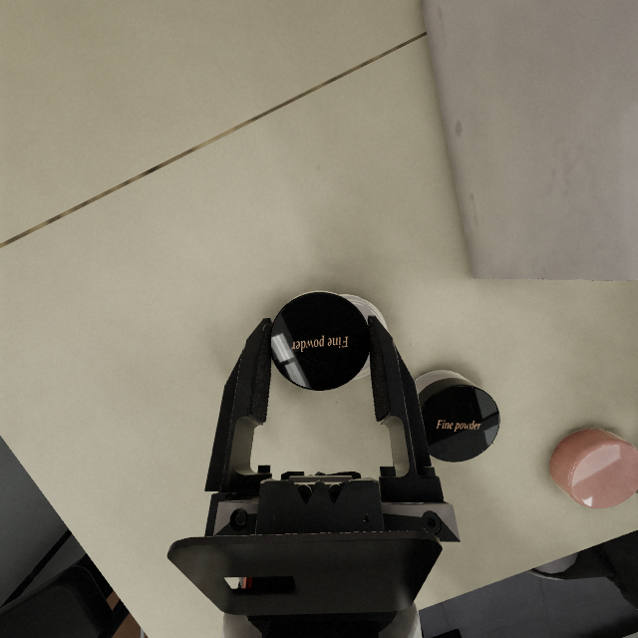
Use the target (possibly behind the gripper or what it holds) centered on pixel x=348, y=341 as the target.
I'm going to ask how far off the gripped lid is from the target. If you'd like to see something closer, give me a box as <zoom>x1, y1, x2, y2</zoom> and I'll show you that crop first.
<zoom>200, 200, 440, 440</zoom>
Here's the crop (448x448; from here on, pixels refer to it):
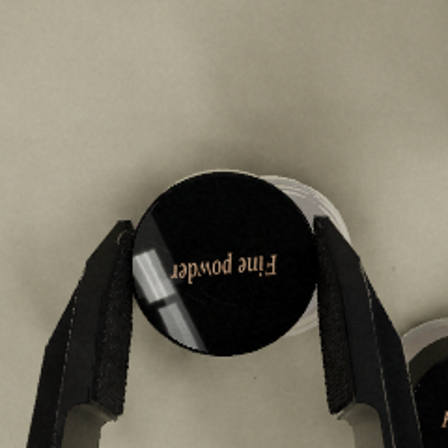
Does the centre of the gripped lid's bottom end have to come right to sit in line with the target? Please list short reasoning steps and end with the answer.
Leading end at (223, 257), target at (276, 264)
Gap along the axis ≈ 5.8 mm
Pushed straight on, it lands at (222, 253)
Its miss has a component of 54.0 px left
Scale that way ≈ 3.23 px/mm
Offset = 54.0 / 3.23 = 16.7 mm
Answer: yes
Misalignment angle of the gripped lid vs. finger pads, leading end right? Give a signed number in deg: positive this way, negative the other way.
-1
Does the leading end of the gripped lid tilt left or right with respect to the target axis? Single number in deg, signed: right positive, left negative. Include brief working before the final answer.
Leading end at (223, 257)
10 mm back along its center line: (223, 266)
If it were straight, that would be at (223, 266)
The difference has a component of 0.1 px left
At about 3.64 px/mm, that's 0.1 / 3.64 = 0.0 mm
Its tail end leans asin(0.0 / 10) = 0° that way
Answer: 0
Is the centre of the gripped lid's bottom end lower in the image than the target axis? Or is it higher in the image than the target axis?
higher
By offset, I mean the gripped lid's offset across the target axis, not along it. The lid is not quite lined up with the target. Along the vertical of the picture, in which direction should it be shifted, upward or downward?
Downward
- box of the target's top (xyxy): [199, 188, 353, 337]
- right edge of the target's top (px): (354, 264)
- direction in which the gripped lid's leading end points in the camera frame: [-0.01, -0.16, 0.99]
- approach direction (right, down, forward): [-0.02, -0.17, 0.99]
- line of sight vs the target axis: 17°
